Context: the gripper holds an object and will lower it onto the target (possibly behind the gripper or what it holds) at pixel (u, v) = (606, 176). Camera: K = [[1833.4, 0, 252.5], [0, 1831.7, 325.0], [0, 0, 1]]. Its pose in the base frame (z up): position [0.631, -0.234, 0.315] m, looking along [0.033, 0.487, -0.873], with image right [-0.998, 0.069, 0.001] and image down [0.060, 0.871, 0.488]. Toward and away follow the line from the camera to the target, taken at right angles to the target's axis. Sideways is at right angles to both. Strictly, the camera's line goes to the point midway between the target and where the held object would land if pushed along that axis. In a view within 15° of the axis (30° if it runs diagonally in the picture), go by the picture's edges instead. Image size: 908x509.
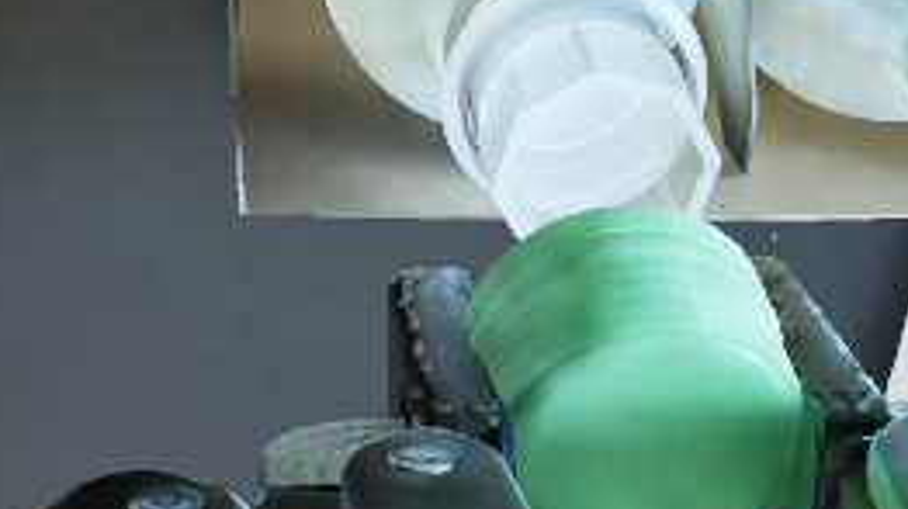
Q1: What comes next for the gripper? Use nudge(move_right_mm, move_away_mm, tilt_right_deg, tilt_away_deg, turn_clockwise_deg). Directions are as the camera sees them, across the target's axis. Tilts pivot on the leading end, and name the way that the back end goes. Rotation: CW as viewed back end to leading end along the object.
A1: nudge(4.3, -6.5, 2, -6, 0)
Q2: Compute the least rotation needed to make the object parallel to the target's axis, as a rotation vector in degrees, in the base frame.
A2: [6, 0, 0]
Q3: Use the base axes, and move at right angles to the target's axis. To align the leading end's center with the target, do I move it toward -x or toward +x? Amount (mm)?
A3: -x, 1.9 mm
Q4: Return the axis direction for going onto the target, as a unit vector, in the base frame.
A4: [0.00, 0.00, -1.00]
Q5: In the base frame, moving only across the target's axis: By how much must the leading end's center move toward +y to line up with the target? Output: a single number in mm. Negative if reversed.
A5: -7.6
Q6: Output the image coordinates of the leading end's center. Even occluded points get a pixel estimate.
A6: [611, 332]
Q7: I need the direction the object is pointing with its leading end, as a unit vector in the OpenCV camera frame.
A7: [-0.01, -0.58, 0.81]
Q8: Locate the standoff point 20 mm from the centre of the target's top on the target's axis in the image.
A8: [647, 279]
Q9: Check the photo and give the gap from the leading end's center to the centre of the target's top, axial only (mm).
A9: 15.2 mm
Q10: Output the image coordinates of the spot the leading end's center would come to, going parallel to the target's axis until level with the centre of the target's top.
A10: [583, 252]
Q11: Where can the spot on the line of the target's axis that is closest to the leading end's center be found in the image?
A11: [636, 252]
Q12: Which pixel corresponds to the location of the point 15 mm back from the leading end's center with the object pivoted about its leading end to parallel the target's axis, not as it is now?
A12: [644, 426]
